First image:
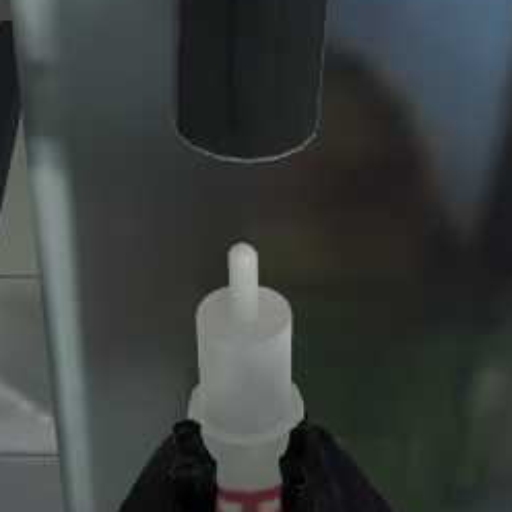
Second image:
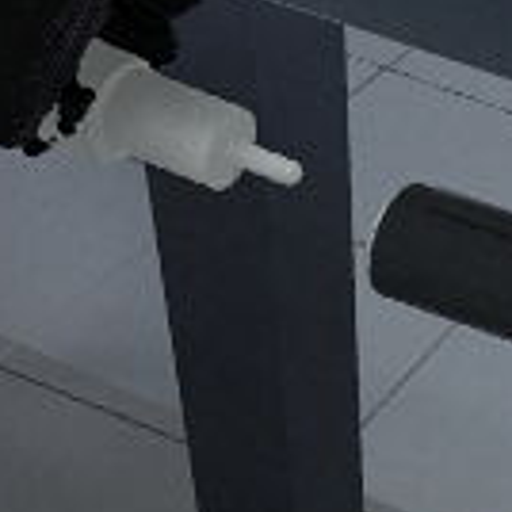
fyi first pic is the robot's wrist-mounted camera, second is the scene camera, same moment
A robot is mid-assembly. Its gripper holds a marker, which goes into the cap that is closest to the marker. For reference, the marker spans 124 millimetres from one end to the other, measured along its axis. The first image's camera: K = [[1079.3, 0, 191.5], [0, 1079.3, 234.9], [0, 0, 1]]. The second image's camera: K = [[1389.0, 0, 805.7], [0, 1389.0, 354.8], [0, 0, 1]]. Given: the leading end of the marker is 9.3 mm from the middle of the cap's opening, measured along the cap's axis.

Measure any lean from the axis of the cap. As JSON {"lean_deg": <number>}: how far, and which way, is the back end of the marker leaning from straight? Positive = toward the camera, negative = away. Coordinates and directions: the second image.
{"lean_deg": 6}

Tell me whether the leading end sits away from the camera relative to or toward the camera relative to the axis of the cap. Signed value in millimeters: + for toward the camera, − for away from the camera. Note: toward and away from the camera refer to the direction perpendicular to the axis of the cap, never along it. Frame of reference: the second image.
1.8

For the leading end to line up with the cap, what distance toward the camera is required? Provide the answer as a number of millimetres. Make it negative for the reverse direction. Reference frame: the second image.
-1.8
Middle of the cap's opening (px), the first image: (245, 121)
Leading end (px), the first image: (242, 245)
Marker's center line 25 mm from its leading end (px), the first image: (247, 476)
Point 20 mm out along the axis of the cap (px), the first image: (235, 320)
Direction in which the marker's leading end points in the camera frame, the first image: [-0.05, -0.82, -0.57]
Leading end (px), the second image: (300, 177)
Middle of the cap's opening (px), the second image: (397, 237)
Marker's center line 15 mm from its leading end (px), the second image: (142, 113)
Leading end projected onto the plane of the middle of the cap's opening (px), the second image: (396, 211)
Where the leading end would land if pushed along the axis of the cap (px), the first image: (247, 144)

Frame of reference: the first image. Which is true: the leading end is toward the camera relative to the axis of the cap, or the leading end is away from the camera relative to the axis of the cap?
Toward

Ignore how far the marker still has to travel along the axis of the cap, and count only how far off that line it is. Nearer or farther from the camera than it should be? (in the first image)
nearer
